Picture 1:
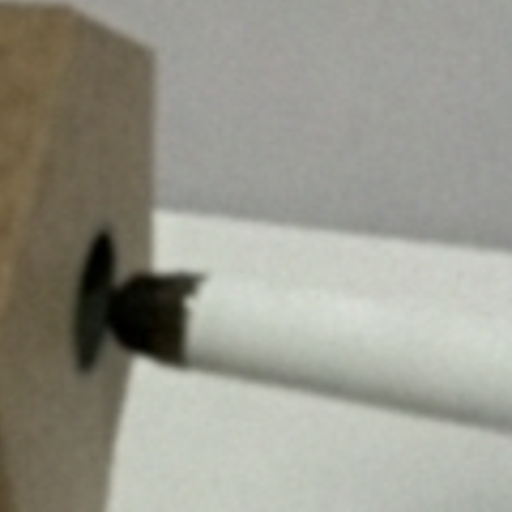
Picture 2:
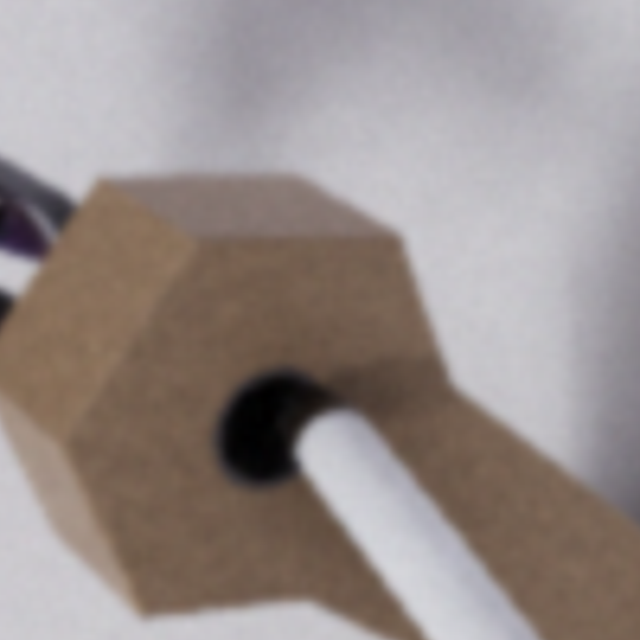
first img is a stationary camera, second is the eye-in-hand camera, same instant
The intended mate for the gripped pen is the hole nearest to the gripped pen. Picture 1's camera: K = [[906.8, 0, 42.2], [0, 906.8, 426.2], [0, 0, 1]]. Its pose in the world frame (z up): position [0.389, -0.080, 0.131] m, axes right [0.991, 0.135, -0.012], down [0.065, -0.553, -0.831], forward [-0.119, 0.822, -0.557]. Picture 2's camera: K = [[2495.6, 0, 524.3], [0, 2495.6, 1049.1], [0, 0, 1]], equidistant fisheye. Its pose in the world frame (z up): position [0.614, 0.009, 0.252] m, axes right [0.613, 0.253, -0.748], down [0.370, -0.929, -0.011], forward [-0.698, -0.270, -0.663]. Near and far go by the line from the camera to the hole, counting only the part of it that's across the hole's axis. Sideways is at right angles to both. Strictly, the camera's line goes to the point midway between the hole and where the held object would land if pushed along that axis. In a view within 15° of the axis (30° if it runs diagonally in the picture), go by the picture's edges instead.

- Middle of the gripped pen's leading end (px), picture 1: [110, 307]
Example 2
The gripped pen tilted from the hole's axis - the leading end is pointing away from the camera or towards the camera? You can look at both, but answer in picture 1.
Away
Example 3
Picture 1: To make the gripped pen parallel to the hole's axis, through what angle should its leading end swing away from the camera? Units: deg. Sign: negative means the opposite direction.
-10
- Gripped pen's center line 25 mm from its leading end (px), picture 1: [390, 358]
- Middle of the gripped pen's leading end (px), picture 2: [301, 402]
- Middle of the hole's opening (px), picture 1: [95, 302]
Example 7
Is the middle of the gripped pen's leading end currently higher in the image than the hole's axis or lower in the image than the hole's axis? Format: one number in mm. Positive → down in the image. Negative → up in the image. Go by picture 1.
0.3
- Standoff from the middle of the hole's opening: 0.4 mm
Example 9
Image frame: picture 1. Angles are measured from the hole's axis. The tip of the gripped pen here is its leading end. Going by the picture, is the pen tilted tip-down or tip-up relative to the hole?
tip-up
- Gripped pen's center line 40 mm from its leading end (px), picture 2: [456, 604]
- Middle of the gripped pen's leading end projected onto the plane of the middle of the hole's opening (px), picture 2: [300, 401]
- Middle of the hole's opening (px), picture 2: [272, 429]
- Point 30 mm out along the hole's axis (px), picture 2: [413, 537]
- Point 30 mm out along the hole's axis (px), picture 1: [459, 353]
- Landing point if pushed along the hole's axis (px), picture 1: [106, 307]
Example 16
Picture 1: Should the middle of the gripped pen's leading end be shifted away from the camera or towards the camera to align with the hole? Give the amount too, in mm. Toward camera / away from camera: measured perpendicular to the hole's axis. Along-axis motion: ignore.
Towards, 4.4 mm
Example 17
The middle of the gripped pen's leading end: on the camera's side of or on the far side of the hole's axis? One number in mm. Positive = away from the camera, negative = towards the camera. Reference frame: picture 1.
4.4
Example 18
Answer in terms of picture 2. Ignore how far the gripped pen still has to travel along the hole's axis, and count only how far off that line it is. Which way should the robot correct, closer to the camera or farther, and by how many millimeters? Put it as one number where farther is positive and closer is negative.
-0.8 mm
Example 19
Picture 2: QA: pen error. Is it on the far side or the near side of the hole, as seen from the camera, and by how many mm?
Far side, 0.8 mm
